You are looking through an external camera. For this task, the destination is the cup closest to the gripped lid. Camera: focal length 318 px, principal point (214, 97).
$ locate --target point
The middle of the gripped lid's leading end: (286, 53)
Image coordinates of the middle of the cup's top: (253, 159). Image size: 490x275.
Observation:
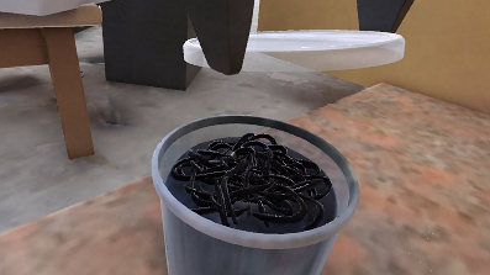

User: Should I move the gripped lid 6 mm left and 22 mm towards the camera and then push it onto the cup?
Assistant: No. Tilt the gripped lid's rear end 8° right and 7° towards the camera, pivoting on its bottom. Then make that move, and guide it straight on.
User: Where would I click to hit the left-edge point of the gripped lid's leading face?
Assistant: (188, 54)
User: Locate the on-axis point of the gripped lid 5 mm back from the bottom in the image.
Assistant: (286, 40)
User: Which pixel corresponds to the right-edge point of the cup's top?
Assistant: (360, 178)
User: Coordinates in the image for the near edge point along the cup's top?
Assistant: (238, 237)
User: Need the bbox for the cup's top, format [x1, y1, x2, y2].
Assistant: [151, 113, 360, 240]
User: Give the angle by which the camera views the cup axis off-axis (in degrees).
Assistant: 56
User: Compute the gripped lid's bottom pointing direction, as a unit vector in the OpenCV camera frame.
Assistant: [0.04, 0.97, 0.26]
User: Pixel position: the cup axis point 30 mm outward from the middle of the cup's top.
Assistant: (263, 88)
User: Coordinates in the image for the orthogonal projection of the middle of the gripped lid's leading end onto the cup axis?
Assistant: (266, 66)
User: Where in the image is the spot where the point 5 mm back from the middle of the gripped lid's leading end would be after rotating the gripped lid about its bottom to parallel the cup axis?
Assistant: (287, 41)
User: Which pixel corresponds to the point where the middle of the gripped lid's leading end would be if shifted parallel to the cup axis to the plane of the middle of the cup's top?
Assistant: (272, 135)
